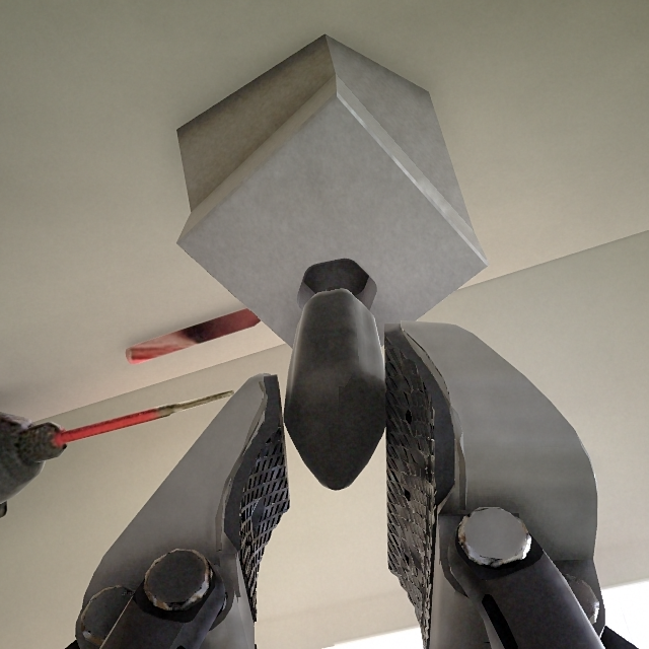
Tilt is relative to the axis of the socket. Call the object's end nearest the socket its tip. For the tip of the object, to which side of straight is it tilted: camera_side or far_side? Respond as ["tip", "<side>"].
["tip", "camera_side"]
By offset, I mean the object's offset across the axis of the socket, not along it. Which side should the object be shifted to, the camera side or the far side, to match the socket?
The far side, 3.0 mm.
